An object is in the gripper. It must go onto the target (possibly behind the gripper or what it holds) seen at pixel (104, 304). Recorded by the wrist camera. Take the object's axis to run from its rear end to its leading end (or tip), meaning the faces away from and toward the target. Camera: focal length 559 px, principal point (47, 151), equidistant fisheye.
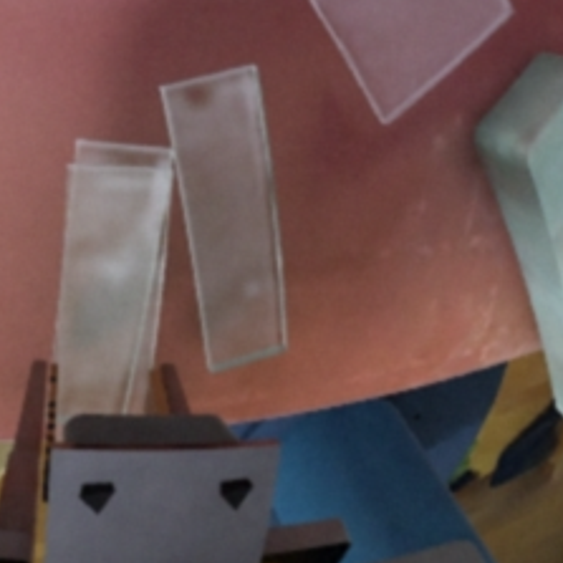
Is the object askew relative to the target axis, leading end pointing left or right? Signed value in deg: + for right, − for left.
+1
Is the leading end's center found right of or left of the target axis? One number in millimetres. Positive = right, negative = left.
-1
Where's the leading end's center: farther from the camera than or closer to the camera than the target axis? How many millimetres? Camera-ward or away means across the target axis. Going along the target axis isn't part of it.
4 mm farther
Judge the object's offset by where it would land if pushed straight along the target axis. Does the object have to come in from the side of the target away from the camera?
Yes
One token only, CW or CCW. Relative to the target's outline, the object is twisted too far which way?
CCW
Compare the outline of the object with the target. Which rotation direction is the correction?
Clockwise
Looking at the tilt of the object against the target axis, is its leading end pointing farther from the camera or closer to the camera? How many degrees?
7° farther
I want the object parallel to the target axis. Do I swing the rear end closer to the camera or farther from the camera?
farther
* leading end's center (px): (106, 333)
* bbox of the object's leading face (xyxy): [51, 163, 170, 463]
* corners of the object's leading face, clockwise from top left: (67, 163), (170, 167), (135, 463), (51, 462)
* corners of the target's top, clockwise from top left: (76, 141), (175, 150), (123, 425), (44, 422)
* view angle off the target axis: 31°
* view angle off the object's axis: 27°
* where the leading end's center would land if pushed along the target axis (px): (104, 318)
